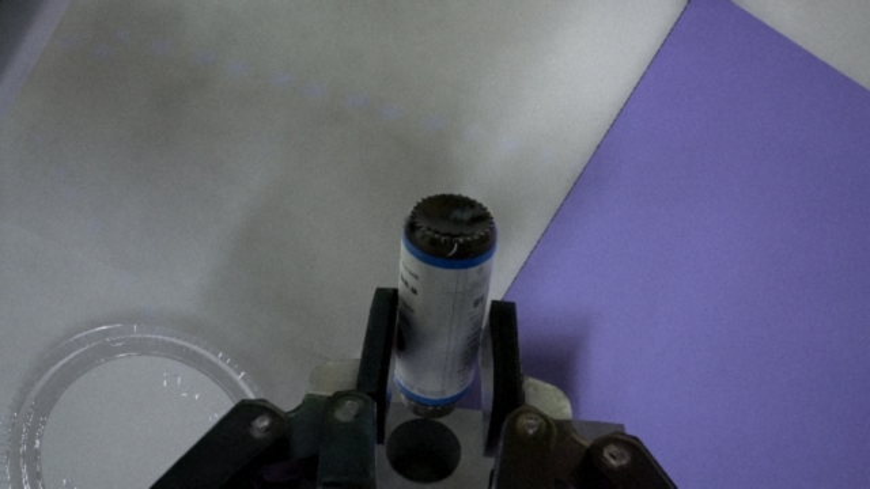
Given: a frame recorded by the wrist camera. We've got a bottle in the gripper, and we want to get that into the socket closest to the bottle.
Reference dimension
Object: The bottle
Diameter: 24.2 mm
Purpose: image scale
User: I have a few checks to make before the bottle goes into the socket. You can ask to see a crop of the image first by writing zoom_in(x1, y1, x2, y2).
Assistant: zoom_in(230, 29, 690, 489)
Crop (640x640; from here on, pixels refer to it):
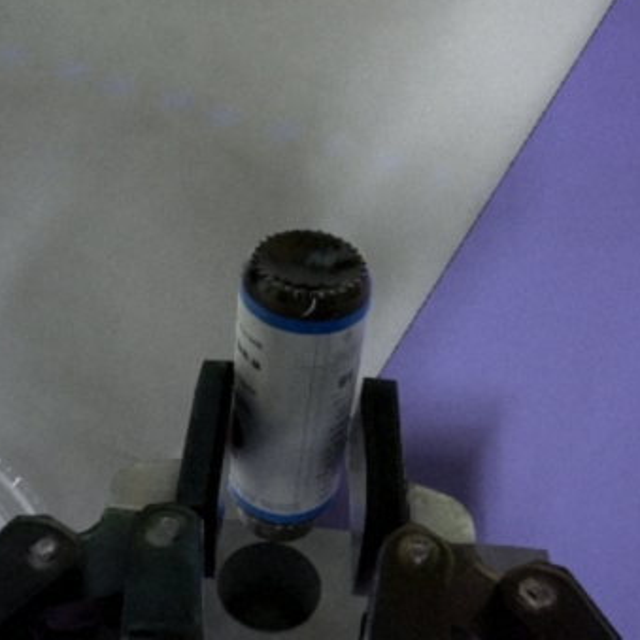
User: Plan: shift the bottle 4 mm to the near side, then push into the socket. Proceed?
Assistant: Yes. It's already straight, so go ahead.
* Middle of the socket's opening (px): (269, 584)
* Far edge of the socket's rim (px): (275, 542)
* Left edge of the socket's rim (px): (217, 577)
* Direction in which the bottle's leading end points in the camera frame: [-0.08, 0.78, 0.63]
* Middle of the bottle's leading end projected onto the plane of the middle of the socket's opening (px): (270, 572)
